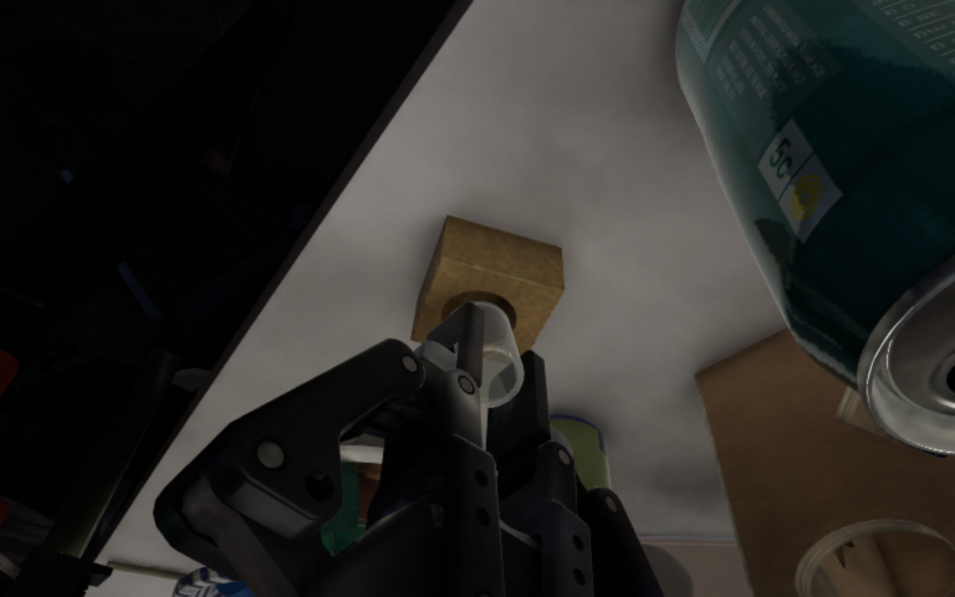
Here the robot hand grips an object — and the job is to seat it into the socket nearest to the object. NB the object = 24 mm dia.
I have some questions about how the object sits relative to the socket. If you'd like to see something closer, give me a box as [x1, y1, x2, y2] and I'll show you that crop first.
[370, 250, 590, 470]
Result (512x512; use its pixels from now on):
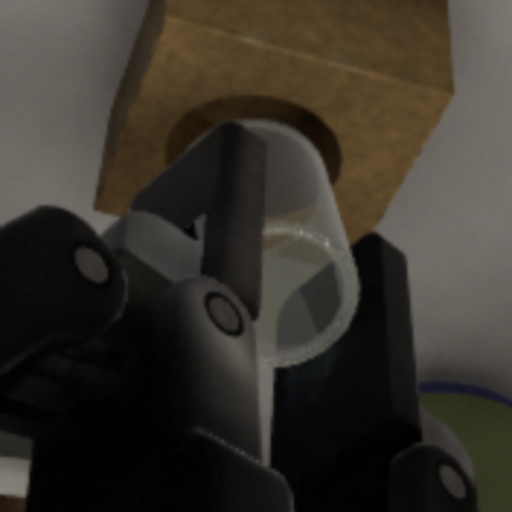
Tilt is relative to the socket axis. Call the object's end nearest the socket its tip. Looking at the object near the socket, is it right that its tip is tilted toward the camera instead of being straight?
No
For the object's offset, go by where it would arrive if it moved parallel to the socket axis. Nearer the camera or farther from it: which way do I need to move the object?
Farther from it.
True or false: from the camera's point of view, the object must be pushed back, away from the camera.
True
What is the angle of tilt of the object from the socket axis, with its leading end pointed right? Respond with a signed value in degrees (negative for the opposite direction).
-8.2
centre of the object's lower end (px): (249,189)
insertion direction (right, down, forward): [0.05, -0.70, 0.72]
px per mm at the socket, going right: 6.3
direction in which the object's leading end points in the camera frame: [-0.11, -0.41, 0.91]
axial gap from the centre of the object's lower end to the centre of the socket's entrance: 8.1 mm
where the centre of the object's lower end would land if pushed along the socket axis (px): (252,151)
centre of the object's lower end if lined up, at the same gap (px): (250,196)
